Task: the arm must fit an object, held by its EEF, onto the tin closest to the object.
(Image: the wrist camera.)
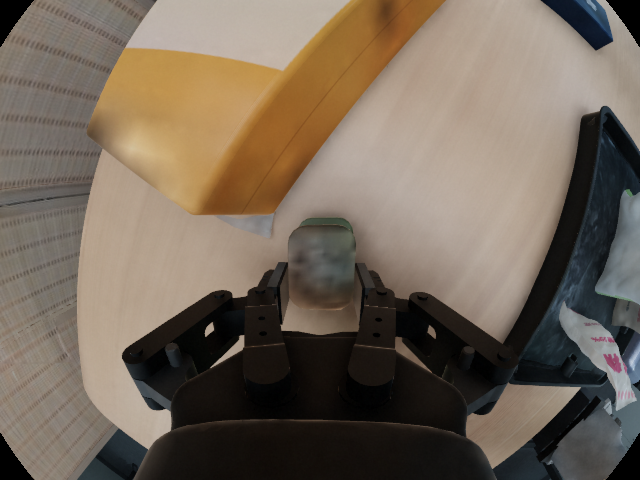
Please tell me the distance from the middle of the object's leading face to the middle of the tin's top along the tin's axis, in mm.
27.6
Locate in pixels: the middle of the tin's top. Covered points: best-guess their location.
(324, 255)
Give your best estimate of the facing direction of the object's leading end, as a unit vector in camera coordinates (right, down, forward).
[0.02, -0.23, 0.97]
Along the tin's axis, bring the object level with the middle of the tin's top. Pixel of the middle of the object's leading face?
(324, 255)
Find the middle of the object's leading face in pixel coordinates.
(321, 268)
